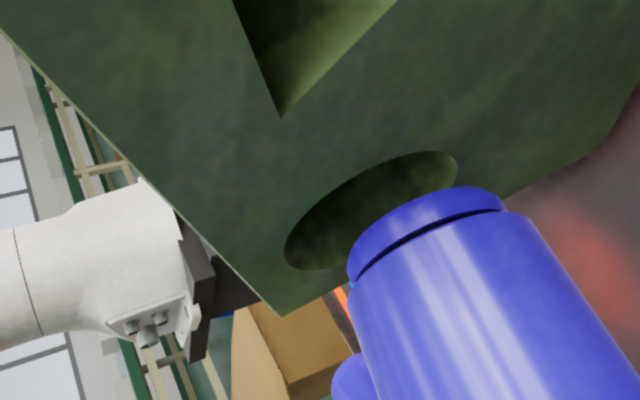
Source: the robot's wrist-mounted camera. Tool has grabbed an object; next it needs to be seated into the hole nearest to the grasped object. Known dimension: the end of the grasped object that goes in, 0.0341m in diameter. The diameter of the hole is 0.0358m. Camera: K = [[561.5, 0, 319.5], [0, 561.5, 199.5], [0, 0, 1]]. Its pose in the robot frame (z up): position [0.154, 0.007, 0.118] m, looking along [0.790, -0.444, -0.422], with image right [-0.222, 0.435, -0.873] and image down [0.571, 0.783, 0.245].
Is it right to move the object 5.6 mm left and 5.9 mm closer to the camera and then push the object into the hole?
Not yet. That move goes the wrong way. Tilt the object's back end 5° right and 5° farther from the camera, pivoting on its leading end. Move the object 5.6 mm left and 5.9 mm farther from the camera. Then push it straight in.
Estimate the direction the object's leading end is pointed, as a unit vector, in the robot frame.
[0.02, -0.99, -0.12]
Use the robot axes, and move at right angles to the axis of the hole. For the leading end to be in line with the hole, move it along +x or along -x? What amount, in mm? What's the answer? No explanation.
8.0 mm +x
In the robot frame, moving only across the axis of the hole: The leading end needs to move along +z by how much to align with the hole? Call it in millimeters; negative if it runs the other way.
1.4
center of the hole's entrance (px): (372, 216)
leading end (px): (418, 229)
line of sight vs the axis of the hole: 68°
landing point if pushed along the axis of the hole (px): (392, 189)
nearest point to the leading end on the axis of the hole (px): (395, 255)
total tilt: 7°
